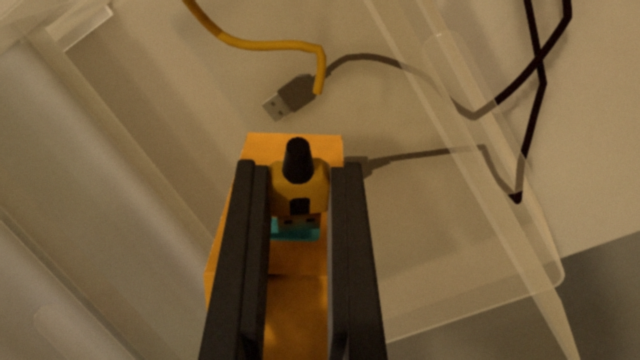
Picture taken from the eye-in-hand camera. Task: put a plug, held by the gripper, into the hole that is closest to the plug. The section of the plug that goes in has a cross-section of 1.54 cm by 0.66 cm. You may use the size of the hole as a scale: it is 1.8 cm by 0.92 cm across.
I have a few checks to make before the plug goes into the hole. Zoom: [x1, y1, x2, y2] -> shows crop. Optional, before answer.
[160, 0, 410, 250]
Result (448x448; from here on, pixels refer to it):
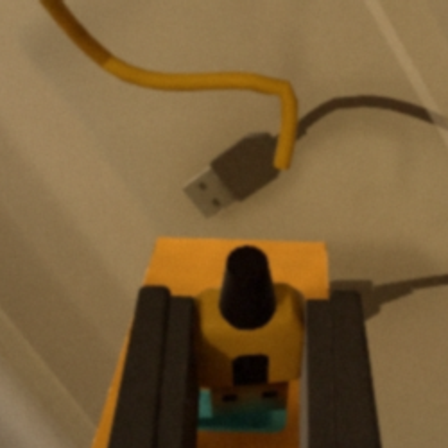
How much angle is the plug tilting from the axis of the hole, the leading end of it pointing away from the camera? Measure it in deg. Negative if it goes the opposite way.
30
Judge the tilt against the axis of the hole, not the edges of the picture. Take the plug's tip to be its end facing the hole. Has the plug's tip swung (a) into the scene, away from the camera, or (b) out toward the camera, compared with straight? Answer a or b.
a
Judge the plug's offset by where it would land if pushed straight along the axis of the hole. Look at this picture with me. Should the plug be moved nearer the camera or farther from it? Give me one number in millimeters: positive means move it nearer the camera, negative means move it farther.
-1.9 mm
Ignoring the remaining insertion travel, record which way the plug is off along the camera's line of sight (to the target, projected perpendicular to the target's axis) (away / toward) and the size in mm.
Toward, 1.9 mm
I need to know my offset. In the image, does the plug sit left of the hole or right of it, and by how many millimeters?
Right of it, 5.1 mm
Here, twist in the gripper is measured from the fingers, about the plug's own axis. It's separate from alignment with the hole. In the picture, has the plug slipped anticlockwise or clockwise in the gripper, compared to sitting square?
anticlockwise
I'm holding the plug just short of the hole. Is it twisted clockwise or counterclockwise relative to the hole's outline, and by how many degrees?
Counterclockwise, 8 degrees.
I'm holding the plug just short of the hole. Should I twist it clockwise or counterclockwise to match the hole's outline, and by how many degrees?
Clockwise, 8 degrees.
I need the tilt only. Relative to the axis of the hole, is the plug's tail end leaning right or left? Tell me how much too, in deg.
Left, 1 degree
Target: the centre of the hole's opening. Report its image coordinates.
(216, 410)
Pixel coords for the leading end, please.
(248, 400)
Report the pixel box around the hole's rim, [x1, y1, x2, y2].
[156, 392, 273, 428]
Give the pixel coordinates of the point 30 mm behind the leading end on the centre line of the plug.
(247, 301)
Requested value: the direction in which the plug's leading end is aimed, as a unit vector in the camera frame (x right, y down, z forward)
[-0.03, 0.50, 0.86]
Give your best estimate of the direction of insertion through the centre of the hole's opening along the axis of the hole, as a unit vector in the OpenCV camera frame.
[-0.03, 0.87, 0.49]
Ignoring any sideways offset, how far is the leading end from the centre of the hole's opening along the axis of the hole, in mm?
3.1 mm
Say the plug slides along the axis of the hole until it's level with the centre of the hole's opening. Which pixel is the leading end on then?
(248, 416)
